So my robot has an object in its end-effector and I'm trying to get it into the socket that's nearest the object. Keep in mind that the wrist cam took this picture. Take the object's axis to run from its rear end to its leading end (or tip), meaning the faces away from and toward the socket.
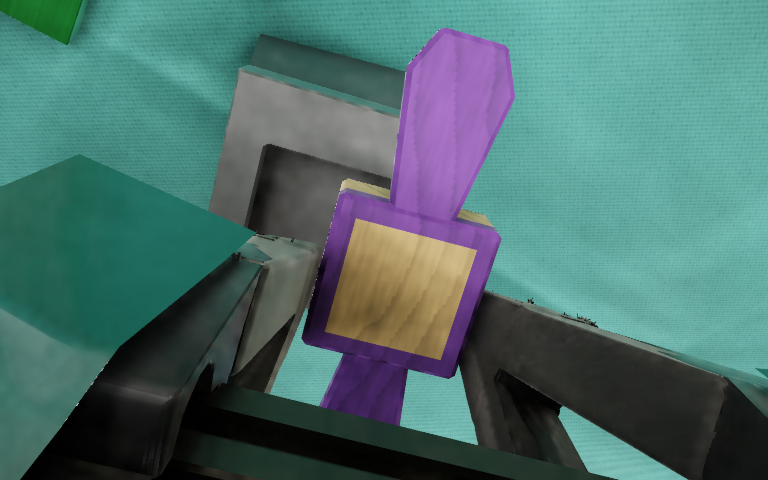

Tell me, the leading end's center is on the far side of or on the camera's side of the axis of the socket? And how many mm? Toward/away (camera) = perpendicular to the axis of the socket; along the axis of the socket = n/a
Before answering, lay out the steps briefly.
Leading end at (396, 265), socket at (313, 223)
Gap along the axis ≈ 35.2 mm
Pushed straight in, it lands at (391, 217)
Its miss has a component of 14.6 px towards the camera
Scale that way ≈ 3.58 px/mm
Offset = 14.6 / 3.58 = 4.1 mm
Answer: camera's side, 4.1 mm

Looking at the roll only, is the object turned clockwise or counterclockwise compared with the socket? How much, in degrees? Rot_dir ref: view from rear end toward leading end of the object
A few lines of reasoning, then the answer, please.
Across its leading end, its midline runs from (324, 246) to (466, 283)
Matched to the socket, that would run from (325, 245) to (465, 284)
So it's rolled about 1° counterclockwise
Answer: counterclockwise, 1 deg

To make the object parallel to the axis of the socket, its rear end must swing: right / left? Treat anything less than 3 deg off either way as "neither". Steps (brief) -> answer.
Leading end at (396, 265)
10 mm back along its center line: (398, 281)
If it were straight, that would be at (397, 283)
The difference has a component of 0.1 px right
At about 5.02 px/mm, that's 0.1 / 5.02 = 0.0 mm
Its rear end leans asin(0.0 / 10) = 0° that way
Answer: neither

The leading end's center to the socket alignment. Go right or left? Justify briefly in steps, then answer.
Leading end at (396, 265), socket at (313, 223)
Gap along the axis ≈ 35.2 mm
Pushed straight in, it lands at (391, 217)
Its miss has a component of 77.5 px right
Scale that way ≈ 3.75 px/mm
Offset = 77.5 / 3.75 = 20.7 mm
Answer: left

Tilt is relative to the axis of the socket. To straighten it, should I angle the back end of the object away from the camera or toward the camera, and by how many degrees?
Away from the camera, 3 degrees

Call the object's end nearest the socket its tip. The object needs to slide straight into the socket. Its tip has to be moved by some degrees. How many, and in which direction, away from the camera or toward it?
3 degrees, toward the camera.
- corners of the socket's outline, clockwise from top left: (263, 142), (395, 180), (358, 298), (234, 265)
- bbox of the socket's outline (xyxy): [234, 142, 395, 298]
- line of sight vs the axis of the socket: 18 deg
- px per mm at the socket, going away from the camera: 3.6
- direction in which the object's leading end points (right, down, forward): [-0.02, -0.28, 0.96]
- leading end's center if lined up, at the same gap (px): (298, 272)
